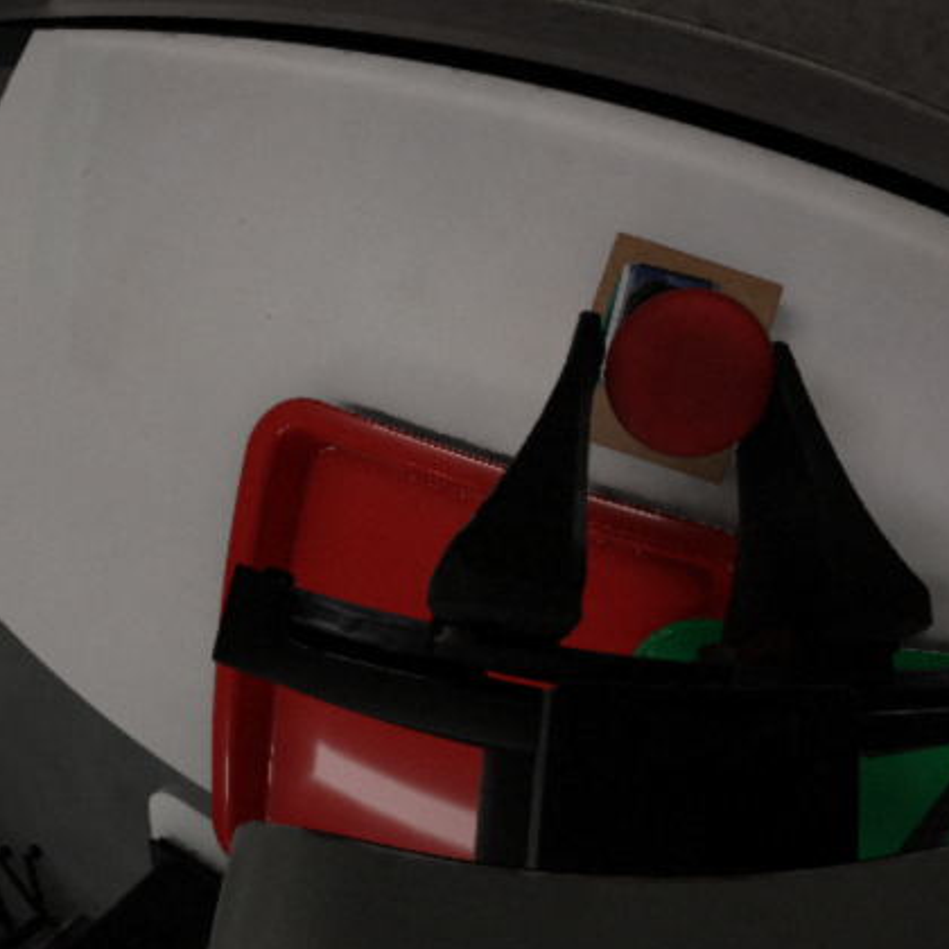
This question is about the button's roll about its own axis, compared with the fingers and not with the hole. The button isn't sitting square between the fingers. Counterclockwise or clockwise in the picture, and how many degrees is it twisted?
Clockwise, 2.6°
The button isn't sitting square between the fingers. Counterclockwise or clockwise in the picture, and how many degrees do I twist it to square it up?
Counterclockwise, 2.6°
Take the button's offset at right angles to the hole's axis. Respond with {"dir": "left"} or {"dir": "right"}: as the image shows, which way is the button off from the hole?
{"dir": "right"}
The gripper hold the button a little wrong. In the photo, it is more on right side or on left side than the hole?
Right side
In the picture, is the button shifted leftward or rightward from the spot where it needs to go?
It's shifted rightward.
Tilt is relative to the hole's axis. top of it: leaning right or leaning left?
right
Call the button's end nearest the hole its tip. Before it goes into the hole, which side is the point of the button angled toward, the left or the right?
It's angled toward the left.
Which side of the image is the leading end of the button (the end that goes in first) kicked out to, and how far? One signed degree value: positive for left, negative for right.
6.8°
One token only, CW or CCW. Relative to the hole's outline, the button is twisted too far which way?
CCW
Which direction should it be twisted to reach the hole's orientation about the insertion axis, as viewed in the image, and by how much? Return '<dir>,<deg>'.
clockwise,5.3
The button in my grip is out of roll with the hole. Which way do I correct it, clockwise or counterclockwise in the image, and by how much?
Clockwise, by 5.3°.
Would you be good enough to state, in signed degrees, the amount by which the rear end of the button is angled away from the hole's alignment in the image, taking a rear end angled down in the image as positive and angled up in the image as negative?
+16.8°
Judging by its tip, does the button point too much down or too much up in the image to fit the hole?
up
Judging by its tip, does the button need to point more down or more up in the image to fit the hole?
down
